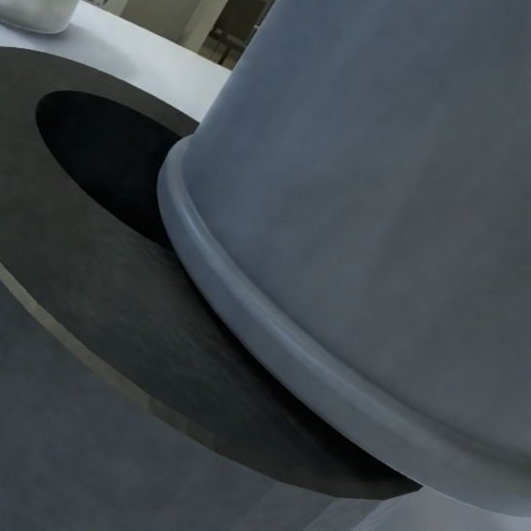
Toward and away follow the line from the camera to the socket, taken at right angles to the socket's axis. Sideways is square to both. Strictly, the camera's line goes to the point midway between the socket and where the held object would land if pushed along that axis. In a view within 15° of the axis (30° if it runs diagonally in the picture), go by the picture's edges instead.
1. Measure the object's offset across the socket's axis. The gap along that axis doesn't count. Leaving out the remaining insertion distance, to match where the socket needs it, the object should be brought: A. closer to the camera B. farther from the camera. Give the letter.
B
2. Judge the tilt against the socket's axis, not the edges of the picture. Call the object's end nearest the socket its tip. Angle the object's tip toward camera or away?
toward
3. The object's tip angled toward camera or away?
away
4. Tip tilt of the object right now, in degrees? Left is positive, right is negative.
-2°
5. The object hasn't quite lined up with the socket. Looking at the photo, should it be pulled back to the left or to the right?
It should be pulled back to the left.
